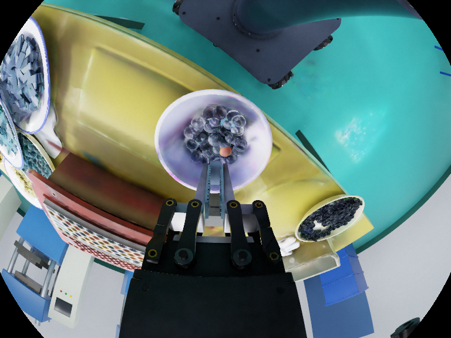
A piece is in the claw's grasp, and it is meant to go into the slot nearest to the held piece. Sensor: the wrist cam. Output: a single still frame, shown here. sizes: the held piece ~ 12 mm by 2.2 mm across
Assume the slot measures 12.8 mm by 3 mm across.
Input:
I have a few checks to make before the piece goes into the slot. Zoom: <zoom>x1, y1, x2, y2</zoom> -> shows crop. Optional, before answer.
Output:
<zoom>160, 150, 260, 250</zoom>
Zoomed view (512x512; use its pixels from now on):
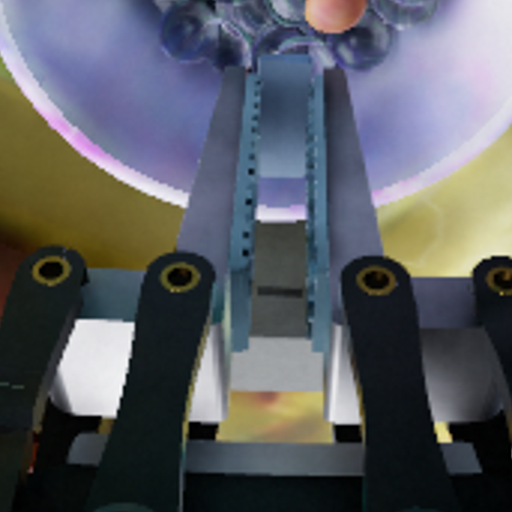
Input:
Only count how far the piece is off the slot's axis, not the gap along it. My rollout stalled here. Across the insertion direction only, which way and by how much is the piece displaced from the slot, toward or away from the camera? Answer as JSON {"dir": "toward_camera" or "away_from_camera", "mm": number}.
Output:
{"dir": "away_from_camera", "mm": 3.9}
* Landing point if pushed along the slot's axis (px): [272, 279]
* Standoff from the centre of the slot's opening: 40.1 mm
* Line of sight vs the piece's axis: 47 degrees
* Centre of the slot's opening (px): [280, 292]
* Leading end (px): [282, 175]
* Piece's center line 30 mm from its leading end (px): [285, 73]
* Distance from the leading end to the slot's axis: 4.7 mm
